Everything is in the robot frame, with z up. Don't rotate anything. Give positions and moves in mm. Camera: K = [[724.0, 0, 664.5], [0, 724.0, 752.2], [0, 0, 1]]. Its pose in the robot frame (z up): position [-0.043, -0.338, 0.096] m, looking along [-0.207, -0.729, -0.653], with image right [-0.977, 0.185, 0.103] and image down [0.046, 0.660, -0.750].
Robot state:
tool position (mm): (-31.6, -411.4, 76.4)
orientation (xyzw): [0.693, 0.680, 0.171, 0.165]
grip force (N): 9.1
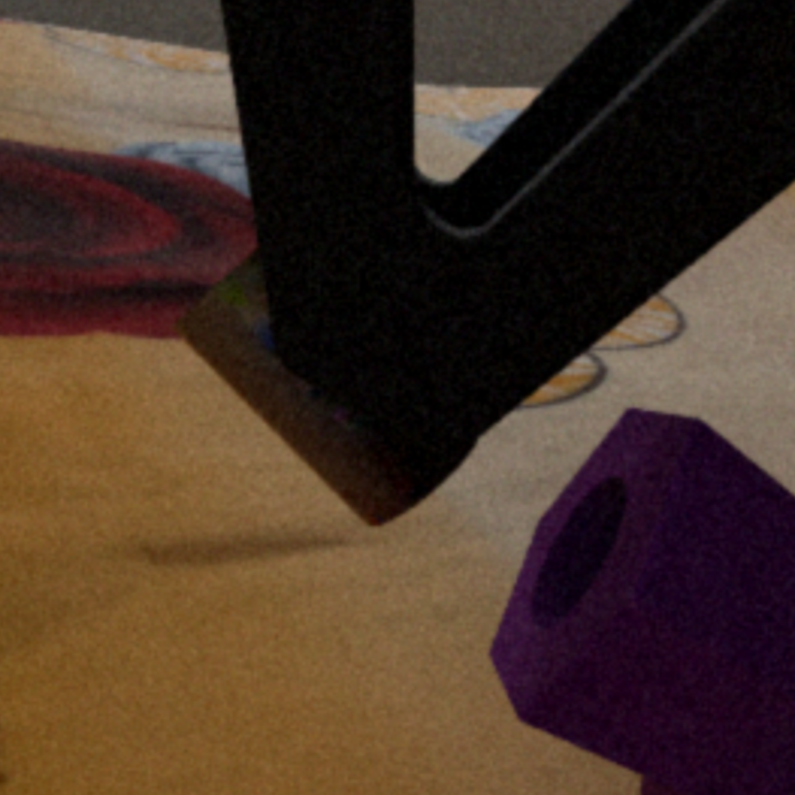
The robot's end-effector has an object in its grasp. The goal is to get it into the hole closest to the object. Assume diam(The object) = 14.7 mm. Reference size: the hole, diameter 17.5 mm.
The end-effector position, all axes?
(-31.6, -411.4, 76.4)
